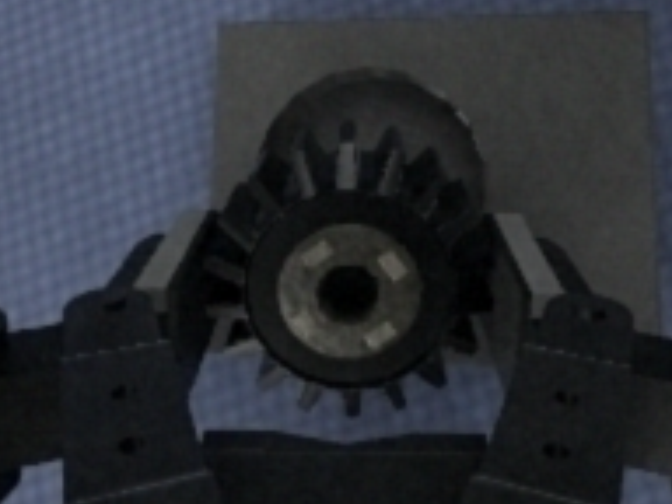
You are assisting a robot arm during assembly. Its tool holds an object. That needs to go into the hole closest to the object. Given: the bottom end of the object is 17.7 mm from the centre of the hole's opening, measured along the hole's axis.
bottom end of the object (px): (350, 245)
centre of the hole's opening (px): (366, 181)
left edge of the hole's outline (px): (253, 182)
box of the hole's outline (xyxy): [255, 66, 484, 302]
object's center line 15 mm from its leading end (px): (349, 276)
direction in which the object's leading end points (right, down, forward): [0.00, -0.19, 0.98]
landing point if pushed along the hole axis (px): (365, 243)
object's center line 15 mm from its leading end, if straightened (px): (335, 248)
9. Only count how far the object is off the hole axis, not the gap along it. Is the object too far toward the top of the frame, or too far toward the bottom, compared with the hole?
Too far toward the bottom
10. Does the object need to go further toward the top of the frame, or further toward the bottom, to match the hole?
Further toward the top
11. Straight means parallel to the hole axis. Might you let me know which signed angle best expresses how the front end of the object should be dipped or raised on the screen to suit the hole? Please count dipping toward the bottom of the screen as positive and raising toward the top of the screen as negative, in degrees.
+20°
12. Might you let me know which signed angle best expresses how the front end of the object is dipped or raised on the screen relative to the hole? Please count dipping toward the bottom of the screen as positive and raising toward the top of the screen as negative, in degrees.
-20°
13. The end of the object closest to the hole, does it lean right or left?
It leans left.
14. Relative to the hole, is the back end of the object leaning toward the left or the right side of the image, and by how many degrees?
Toward the right side, 9 degrees
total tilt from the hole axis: 22 degrees
